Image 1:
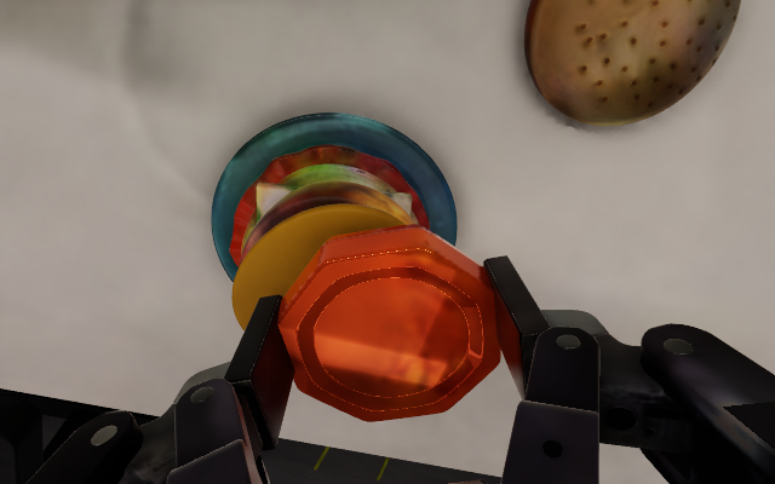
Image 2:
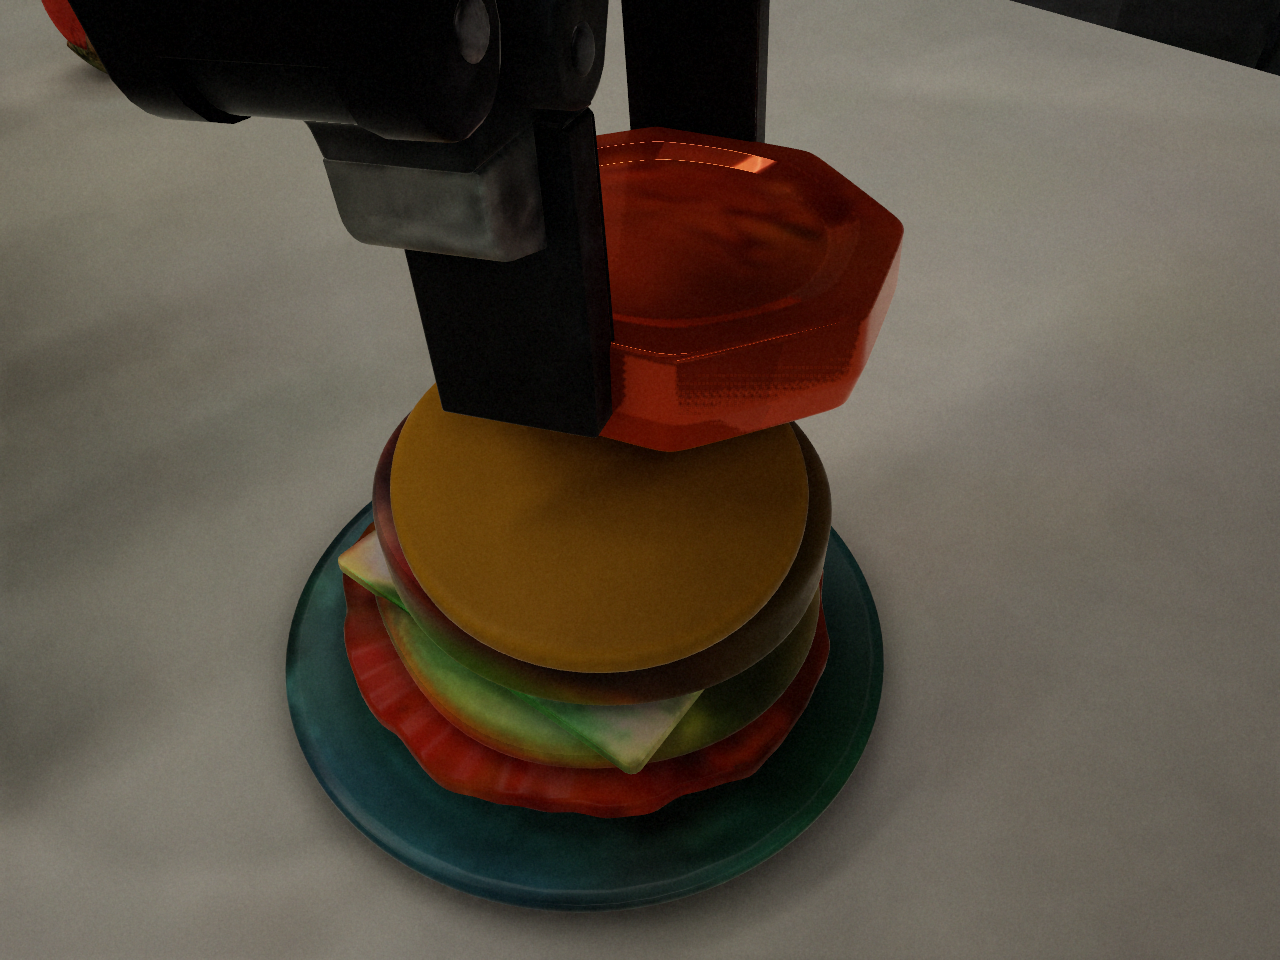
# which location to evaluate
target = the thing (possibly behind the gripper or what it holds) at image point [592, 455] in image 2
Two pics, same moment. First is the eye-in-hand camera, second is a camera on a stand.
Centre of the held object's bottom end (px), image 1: (390, 313)
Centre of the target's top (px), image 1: (328, 292)
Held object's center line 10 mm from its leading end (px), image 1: (391, 334)
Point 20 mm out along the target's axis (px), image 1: (322, 331)
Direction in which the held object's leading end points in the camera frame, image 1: [-0.03, -0.48, 0.88]
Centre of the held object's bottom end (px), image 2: (663, 312)
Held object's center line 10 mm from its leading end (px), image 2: (665, 252)
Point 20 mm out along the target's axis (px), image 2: (590, 339)
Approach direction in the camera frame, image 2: [-0.02, 0.74, 0.68]
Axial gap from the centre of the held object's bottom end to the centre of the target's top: 12.7 mm
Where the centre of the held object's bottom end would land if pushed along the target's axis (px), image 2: (660, 381)
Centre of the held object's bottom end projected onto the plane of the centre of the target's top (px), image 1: (388, 289)
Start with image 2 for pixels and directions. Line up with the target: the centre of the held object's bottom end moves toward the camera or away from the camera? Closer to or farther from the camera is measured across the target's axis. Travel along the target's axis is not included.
Toward
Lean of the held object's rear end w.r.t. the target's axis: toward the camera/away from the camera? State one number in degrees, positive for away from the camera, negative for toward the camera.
0
